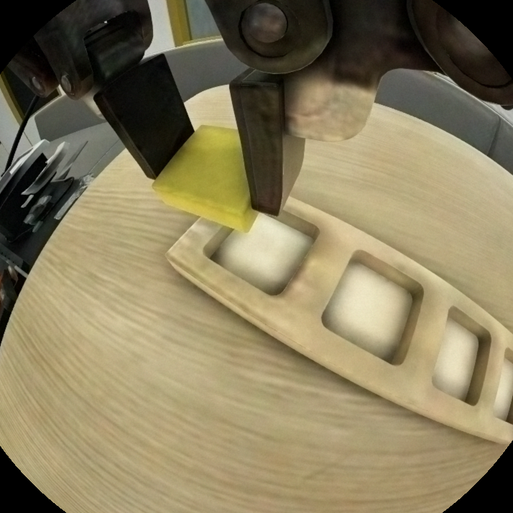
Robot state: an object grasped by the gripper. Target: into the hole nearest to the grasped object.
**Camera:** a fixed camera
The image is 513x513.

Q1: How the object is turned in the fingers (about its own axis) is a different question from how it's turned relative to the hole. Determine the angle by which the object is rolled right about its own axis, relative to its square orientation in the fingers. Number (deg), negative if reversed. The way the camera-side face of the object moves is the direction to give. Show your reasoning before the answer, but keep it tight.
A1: Across its leading end, its midline runs from (187, 171) to (269, 194)
Square in the fingers, that would run from (187, 172) to (270, 194)
So it's rolled about 1° left
Answer: -1
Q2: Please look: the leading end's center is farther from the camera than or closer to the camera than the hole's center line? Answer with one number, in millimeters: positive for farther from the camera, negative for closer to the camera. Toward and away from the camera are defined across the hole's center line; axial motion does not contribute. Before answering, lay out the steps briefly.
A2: Leading end at (224, 181), hole at (262, 239)
Gap along the axis ≈ 23.7 mm
Pushed straight in, it lands at (234, 226)
Its miss has a component of 16.6 px farther from the camera
Scale that way ≈ 2.0 px/mm
Offset = 16.6 / 2.0 = 8.3 mm
Answer: 8.3
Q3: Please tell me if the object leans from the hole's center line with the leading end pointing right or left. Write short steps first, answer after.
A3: Leading end at (224, 181)
10 mm back along its center line: (217, 160)
If it were straight, that would be at (220, 156)
The difference has a component of 2.9 px left
At about 3.42 px/mm, that's 2.9 / 3.42 = 0.8 mm
Its tail end leans asin(0.8 / 10) = 5° that way, so its leading end points right
Answer: Right
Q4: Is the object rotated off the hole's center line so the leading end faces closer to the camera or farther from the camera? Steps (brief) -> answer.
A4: Leading end at (224, 181)
10 mm back along its center line: (217, 160)
If it were straight, that would be at (220, 156)
The difference has a component of 3.3 px closer to the camera
At about 1.79 px/mm, that's 3.3 / 1.79 = 1.8 mm
Its tail end leans asin(1.8 / 10) = 10° that way, so its leading end points farther from the camera
Answer: Farther
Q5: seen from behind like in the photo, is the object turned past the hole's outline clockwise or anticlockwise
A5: anticlockwise
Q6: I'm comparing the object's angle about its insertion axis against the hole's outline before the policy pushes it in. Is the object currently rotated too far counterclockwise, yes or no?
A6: Yes.
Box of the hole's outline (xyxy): [198, 195, 323, 300]
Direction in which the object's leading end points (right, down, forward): [0.11, 0.32, 0.94]
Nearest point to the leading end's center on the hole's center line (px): (260, 194)
